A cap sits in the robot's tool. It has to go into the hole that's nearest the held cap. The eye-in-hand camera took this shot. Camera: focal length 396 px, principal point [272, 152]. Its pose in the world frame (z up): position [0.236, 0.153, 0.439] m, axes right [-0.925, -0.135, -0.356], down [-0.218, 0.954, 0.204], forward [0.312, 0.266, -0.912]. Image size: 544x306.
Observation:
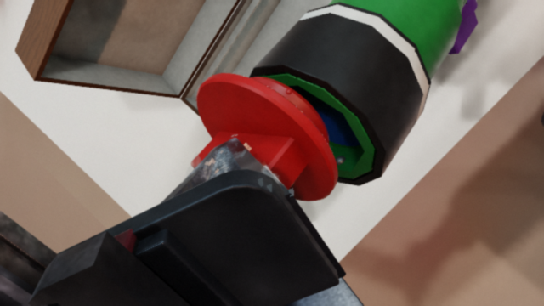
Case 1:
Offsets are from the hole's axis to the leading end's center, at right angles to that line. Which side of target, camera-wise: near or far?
Near.
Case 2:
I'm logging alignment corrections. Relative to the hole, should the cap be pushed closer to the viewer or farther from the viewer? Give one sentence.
It should be pushed farther from the viewer.
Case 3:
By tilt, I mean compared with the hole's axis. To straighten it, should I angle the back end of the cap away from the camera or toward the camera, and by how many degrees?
Away from the camera, 2 degrees
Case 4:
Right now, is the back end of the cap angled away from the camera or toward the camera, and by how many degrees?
Toward the camera, 2 degrees
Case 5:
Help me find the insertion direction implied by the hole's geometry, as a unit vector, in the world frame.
[-0.26, -0.65, -0.71]
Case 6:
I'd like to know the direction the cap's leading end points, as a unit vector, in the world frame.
[-0.24, -0.63, -0.74]
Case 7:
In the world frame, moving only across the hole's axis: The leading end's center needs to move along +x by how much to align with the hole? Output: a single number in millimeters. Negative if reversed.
-7.5
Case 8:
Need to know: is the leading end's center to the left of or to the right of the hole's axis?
Left
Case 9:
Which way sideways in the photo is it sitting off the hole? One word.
left
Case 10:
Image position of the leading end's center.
[282, 120]
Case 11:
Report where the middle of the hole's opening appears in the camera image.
[308, 130]
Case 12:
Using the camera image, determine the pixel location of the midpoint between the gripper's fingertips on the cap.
[238, 158]
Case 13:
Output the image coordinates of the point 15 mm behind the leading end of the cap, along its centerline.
[258, 148]
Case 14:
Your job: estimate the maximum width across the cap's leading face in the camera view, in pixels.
113 px
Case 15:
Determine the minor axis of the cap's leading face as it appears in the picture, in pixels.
58 px
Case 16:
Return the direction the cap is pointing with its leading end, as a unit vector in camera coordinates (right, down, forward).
[0.57, -0.70, 0.44]
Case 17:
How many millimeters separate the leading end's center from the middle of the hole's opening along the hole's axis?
5.0 mm
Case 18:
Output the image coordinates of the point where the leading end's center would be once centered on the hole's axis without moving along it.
[301, 139]
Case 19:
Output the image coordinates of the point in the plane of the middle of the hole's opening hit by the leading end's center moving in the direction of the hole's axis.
[290, 111]
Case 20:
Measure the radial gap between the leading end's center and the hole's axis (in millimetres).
10.3 mm
